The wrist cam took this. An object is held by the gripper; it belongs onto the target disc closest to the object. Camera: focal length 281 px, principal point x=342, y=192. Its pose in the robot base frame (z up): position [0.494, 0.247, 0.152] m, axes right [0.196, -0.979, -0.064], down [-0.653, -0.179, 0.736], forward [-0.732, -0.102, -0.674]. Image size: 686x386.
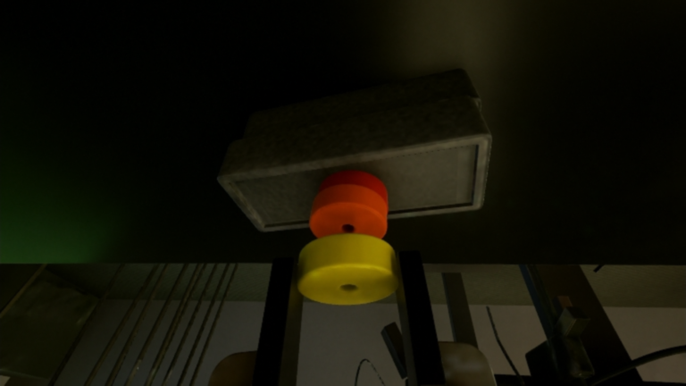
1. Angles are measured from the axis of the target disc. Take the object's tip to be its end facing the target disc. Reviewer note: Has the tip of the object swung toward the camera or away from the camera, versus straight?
The tip has swung 2° toward the camera.

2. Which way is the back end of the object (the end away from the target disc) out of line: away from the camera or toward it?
Away from the camera

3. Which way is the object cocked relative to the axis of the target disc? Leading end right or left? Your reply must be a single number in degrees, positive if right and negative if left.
-5

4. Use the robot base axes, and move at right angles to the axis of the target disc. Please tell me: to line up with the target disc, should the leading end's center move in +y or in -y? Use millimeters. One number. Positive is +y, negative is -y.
-1.6

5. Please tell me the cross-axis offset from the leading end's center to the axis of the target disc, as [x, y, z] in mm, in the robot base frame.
[-11.0, -1.6, 0.0]

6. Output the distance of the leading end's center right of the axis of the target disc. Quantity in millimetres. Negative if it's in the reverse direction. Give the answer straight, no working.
0.3

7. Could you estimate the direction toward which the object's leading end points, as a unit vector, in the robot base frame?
[0.03, 0.09, -1.00]

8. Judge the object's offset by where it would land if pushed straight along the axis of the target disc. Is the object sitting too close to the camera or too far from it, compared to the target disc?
Too close

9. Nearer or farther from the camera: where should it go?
farther

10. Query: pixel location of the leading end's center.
x=347, y=256

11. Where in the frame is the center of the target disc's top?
x=347, y=229

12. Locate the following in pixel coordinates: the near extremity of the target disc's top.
x=349, y=203

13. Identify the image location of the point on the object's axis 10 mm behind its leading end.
x=347, y=284

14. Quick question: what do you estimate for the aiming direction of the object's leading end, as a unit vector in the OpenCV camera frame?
[-0.02, -0.77, 0.64]

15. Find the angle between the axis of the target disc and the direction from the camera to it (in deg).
55 degrees

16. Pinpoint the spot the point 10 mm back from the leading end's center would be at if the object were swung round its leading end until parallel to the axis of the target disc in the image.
x=345, y=283

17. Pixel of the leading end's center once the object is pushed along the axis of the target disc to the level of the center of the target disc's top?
x=349, y=213
